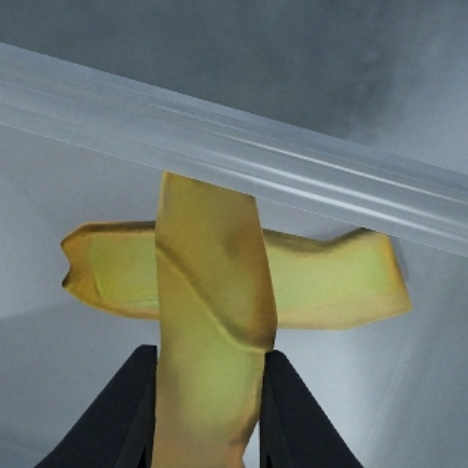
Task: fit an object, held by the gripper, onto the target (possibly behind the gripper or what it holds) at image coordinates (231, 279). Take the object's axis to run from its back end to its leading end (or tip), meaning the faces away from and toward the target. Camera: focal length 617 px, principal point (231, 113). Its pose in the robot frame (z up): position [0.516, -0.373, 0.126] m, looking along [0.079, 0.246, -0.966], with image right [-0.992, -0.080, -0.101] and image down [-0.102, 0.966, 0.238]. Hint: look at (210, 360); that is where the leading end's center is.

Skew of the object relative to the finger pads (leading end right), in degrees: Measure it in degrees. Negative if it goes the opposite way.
0

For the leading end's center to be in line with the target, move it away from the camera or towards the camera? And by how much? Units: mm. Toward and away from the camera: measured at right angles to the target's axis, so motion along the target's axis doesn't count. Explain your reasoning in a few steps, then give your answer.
Leading end at (210, 360), target at (231, 279)
Gap along the axis ≈ 30.3 mm
Pushed straight on, it lands at (229, 272)
Its miss has a component of 7.2 px towards the camera
Scale that way ≈ 4.21 px/mm
Offset = 7.2 / 4.21 = 1.7 mm
Answer: away, 1.7 mm

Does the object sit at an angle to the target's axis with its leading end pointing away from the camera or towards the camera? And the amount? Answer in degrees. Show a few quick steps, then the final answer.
Leading end at (210, 360)
10 mm back along its center line: (209, 408)
If it were straight, that would be at (201, 401)
The difference has a component of 5.5 px away from the camera
At about 5.61 px/mm, that's 5.5 / 5.61 = 1.0 mm
Its back end leans asin(1.0 / 10) = 6° that way, so its leading end points towards the camera
Answer: towards, 6 degrees

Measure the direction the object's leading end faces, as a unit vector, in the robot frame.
[0.12, -0.11, -0.99]

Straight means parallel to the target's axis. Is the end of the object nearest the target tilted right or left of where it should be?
left

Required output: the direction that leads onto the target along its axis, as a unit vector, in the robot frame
[0.00, 0.00, -1.00]
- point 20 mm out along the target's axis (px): (220, 334)
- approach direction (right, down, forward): [0.10, -0.24, 0.97]
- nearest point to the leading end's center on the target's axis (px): (213, 370)
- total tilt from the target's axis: 9 degrees
